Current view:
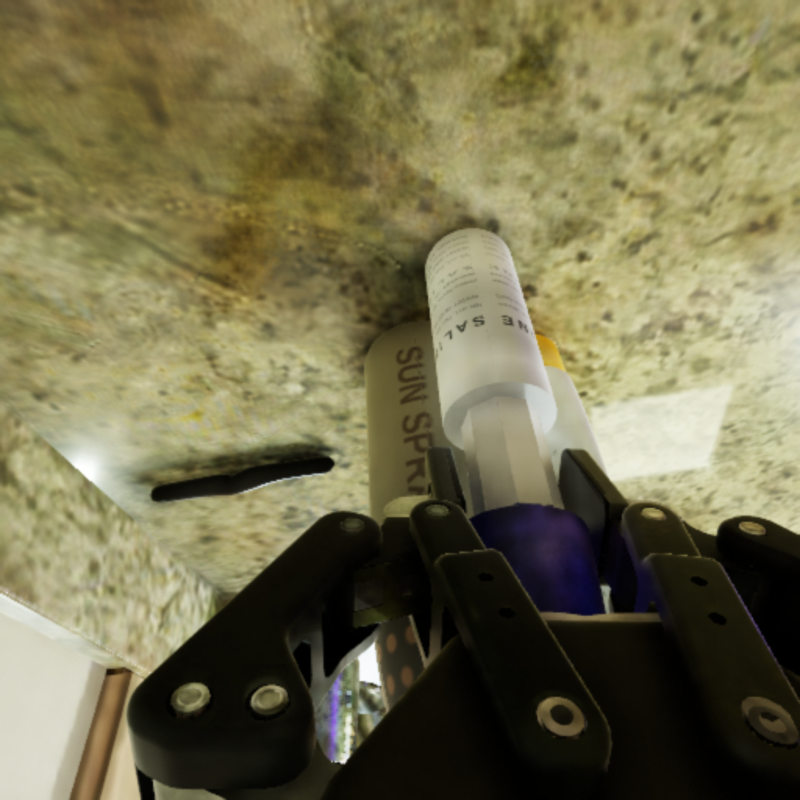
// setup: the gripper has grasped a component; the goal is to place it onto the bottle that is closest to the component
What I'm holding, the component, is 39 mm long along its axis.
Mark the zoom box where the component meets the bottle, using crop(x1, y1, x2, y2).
crop(400, 400, 640, 640)
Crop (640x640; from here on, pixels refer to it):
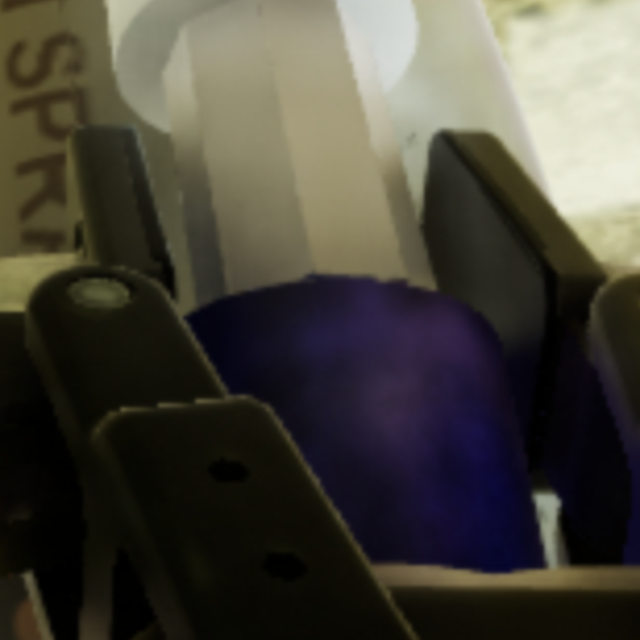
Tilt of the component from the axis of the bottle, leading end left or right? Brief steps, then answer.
Leading end at x=317, y=368
10 mm back along its center line: x=330, y=465
If it were straight, that would be at x=336, y=464
The difference has a component of 6.1 px left
At about 10.78 px/mm, that's 6.1 / 10.78 = 0.6 mm
Its tail end leans asin(0.6 / 10) = 3° that way, so its leading end points right
=> right
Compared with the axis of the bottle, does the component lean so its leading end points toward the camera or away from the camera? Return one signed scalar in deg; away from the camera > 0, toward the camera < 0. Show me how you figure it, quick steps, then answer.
If it were straight, the component would be seen about 63° from end-on
It's seen about 63° from end-on
Its tail end leans 63 - 63 = 0°
=> 0
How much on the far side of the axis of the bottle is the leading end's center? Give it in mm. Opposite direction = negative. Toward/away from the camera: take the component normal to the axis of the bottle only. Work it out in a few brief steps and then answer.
Leading end at x=317, y=368, bottle at x=322, y=334
Gap along the axis ≈ 3.2 mm
Pushed straight on, it lands at x=311, y=338
Its miss has a component of 2.2 px away from the camera
Scale that way ≈ 4.92 px/mm
Offset = 2.2 / 4.92 = 0.4 mm
=> 0.4
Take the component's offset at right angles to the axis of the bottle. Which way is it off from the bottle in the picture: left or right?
Left
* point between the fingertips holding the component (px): x=274, y=201
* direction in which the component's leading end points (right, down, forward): [0.01, -0.75, 0.66]
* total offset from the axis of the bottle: 1.2 mm
